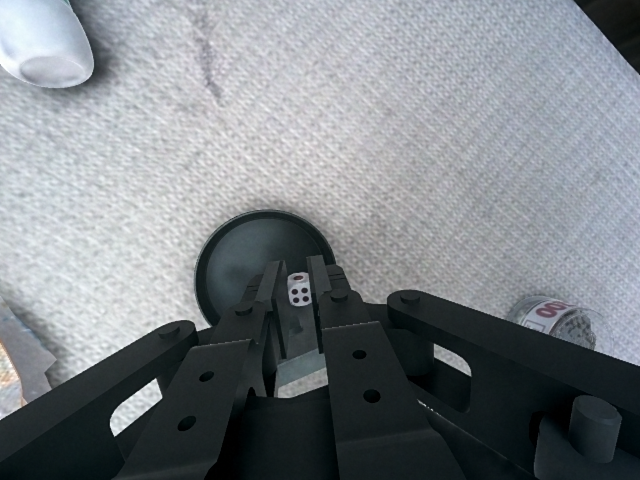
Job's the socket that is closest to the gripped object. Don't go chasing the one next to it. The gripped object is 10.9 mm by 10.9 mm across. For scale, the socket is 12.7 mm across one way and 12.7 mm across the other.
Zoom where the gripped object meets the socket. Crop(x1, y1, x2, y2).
crop(250, 260, 370, 380)
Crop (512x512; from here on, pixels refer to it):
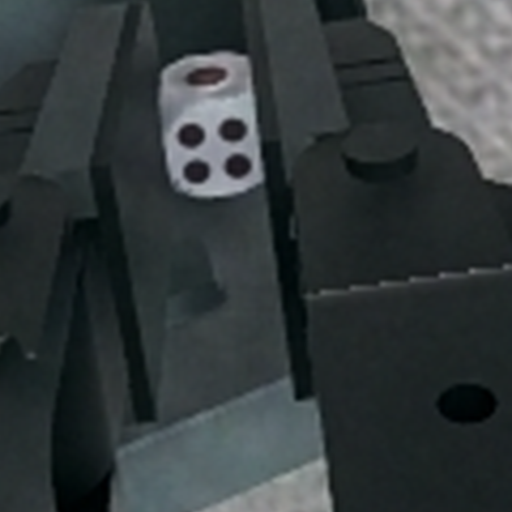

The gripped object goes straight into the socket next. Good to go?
No. Tilt the gripped object's tail end 7.5° left, pivoting on its leading end. Twist it 12.5° counterclockwise, as seen from its tail end. Move the gripped object 10 mm left and 2 mm closer to the camera. Then push it straight in.

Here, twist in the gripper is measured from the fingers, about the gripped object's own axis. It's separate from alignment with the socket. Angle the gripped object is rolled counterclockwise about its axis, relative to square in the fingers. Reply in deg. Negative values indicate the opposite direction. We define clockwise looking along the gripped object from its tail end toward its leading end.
+0.3
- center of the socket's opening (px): x=157, y=288
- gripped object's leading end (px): x=220, y=168
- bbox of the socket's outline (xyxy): [90, 232, 229, 351]
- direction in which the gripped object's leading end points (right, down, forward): [0.11, 0.93, 0.35]
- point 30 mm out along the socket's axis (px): x=72, y=46
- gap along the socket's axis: 10 mm
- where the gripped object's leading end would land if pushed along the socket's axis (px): x=243, y=242
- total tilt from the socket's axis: 7.7°
